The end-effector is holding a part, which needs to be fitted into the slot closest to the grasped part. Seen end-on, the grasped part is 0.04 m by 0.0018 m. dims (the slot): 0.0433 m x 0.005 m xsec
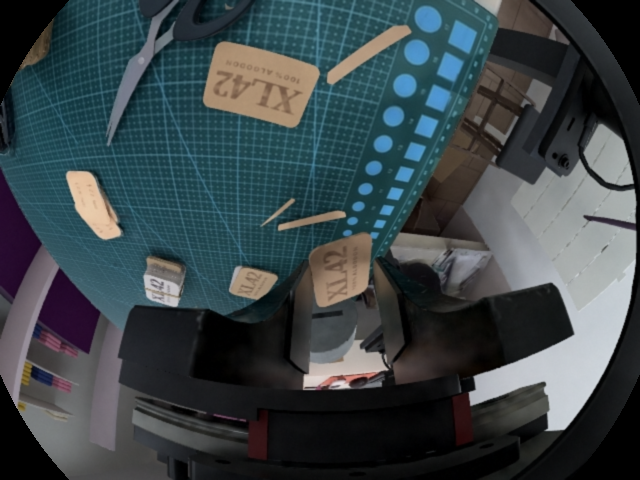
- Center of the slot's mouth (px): [318, 315]
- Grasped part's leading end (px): [342, 299]
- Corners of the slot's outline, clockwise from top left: [294, 315], [342, 310], [343, 315], [294, 320]
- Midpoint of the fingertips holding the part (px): [341, 257]
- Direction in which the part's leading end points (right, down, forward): [0.09, 0.74, 0.66]
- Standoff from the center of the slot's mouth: 3.48 cm
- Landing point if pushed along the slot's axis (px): [342, 317]
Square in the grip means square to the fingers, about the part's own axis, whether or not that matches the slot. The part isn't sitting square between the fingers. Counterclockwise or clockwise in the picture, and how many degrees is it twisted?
Counterclockwise, 21.5°
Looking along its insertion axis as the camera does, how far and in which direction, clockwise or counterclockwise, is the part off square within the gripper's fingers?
It's 21.5° counterclockwise off square in the fingers.
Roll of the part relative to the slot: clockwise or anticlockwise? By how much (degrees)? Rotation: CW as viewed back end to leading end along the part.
16.0° anticlockwise
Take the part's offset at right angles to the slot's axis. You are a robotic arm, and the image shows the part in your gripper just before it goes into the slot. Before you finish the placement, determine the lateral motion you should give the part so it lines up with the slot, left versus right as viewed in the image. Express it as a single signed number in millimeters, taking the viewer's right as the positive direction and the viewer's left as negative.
-20.7 mm
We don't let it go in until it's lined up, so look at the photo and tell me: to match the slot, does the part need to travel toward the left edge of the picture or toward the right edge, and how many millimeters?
Toward the left edge, 20.7 mm
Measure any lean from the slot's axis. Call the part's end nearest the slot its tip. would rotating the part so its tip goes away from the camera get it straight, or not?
yes
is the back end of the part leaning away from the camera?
yes
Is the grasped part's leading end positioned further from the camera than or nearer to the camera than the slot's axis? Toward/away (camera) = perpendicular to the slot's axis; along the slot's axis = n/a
Nearer
